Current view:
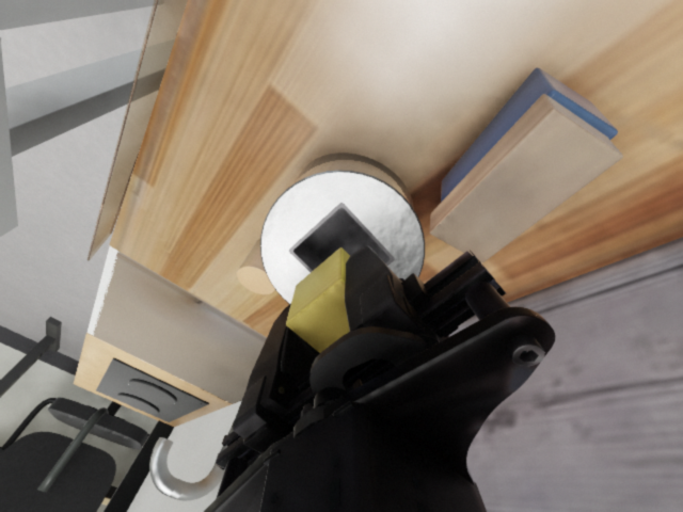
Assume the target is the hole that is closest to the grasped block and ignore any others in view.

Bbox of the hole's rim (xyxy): [292, 206, 391, 298]
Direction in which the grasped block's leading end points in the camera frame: [0.00, -0.41, 0.91]

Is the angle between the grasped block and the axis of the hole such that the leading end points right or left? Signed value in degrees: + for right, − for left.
-3.5

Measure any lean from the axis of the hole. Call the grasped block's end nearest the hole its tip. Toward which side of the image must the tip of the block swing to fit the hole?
Right
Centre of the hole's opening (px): (341, 255)

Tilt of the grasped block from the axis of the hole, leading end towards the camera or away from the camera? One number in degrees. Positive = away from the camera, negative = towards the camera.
-1.0
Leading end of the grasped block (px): (340, 287)
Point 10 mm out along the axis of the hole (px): (340, 264)

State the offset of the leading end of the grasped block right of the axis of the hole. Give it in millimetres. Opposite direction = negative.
1.6

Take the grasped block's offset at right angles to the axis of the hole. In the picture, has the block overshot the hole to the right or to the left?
It has overshot to the right.
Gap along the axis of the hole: 6.7 mm

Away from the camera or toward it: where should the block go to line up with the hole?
Toward it
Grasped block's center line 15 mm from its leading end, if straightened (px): (338, 306)
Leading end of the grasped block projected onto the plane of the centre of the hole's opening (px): (341, 280)
